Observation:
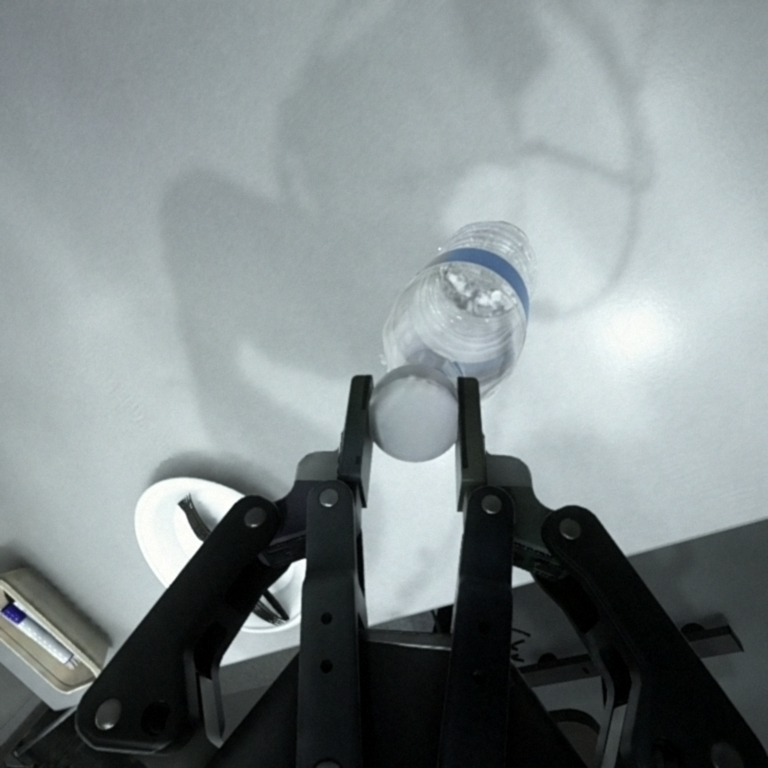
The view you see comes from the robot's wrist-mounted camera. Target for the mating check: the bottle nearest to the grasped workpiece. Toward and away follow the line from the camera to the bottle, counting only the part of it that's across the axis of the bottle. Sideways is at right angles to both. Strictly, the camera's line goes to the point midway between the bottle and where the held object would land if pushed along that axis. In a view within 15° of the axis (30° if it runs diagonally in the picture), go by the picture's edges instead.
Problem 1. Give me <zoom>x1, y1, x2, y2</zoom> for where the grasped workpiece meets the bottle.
<zoom>360, 330, 500, 470</zoom>
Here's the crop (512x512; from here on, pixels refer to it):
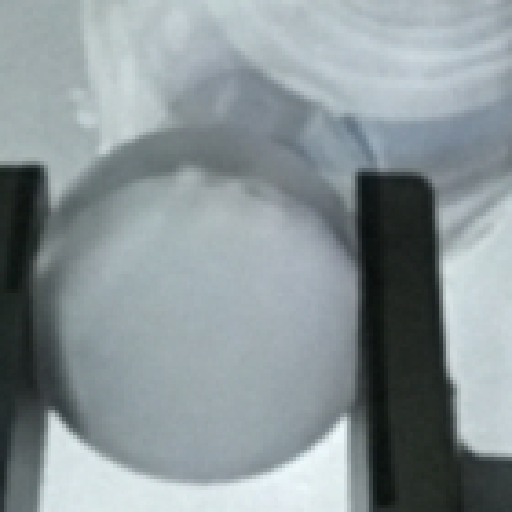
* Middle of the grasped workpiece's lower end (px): (201, 277)
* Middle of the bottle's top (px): (241, 222)
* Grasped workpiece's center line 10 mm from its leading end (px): (197, 326)
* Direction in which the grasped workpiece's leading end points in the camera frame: [0.09, -0.37, 0.92]
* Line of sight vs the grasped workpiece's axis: 24°
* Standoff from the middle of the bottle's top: 15.9 mm
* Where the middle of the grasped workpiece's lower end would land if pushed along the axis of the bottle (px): (240, 199)
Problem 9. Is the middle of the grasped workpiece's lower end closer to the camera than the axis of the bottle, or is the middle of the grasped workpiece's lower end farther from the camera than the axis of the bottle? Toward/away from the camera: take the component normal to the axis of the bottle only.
Closer
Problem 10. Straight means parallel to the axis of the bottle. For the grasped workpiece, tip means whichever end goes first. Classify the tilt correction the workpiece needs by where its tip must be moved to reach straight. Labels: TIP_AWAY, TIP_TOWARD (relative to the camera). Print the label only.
TIP_TOWARD
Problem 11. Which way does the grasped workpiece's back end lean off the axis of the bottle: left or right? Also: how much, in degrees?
Right, 9°
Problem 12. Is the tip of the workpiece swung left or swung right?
It's swung left.
